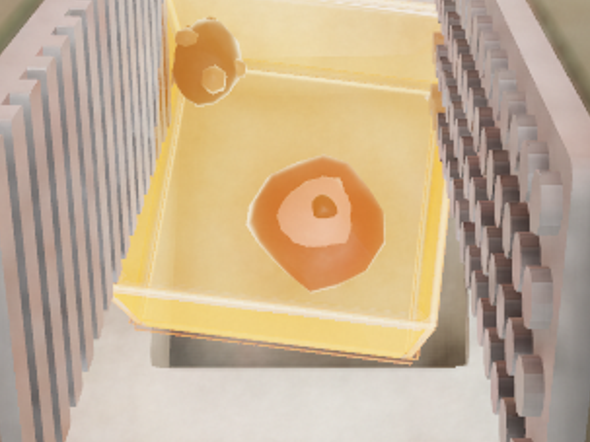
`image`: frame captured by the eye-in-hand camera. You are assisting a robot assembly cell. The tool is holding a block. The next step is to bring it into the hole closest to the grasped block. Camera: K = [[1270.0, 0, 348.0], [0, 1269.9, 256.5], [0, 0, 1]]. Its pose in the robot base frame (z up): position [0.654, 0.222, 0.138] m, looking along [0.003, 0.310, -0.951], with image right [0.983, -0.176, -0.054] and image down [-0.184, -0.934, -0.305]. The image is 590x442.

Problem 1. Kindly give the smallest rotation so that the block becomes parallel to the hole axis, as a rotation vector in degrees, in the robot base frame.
[0, -4, 0]
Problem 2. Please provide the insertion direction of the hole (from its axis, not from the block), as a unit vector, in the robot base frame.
[0.00, 0.00, -1.00]
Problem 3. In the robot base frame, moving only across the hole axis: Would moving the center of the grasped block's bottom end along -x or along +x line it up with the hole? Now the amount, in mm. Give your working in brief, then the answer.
Move right ≈ 1.7 mm, along [1.00, 0.07, 0.00]
Move farther from the camera ≈ 0.4 mm, along [-0.07, 1.00, 0.00]
x: 1.7 × 1.0 + 0.4 × -0.07 = 1.7 mm
Answer: 1.7 mm +x
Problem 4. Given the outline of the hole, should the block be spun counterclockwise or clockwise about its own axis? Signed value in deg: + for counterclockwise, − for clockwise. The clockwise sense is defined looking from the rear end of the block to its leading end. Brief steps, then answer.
Across its leading end, its midline runs from (156, 188) to (432, 222)
Matched to the hole, that would run from (154, 203) to (433, 207)
So it's rolled about 7° clockwise
Answer: 7
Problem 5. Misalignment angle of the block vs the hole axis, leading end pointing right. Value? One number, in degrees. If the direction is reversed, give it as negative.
-4
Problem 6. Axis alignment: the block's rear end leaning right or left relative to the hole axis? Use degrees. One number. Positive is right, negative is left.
4
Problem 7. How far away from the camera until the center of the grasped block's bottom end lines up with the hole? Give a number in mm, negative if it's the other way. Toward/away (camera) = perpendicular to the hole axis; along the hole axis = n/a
0.4
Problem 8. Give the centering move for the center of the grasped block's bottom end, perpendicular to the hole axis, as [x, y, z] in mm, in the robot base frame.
[1.7, 0.6, 0.0]
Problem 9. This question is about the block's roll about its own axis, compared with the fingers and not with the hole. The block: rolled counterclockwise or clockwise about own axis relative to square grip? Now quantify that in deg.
7° clockwise
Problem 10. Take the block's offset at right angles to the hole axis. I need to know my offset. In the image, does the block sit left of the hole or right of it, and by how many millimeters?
Left of it, 1.7 mm
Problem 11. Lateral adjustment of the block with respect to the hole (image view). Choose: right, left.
Right
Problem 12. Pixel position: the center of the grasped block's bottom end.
(294, 205)
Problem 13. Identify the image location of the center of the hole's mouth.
(311, 205)
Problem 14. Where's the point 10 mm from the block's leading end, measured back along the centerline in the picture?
(292, 166)
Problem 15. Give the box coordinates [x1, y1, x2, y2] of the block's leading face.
[129, 55, 447, 368]
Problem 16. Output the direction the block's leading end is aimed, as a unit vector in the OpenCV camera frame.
[-0.02, 0.33, 0.94]
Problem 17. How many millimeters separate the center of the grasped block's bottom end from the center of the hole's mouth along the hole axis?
2.6 mm
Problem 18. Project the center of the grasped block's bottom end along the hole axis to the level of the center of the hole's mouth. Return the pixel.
(296, 213)
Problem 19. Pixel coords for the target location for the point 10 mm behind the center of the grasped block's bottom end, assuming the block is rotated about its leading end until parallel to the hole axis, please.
(284, 168)
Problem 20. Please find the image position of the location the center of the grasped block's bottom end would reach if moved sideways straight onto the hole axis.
(309, 197)
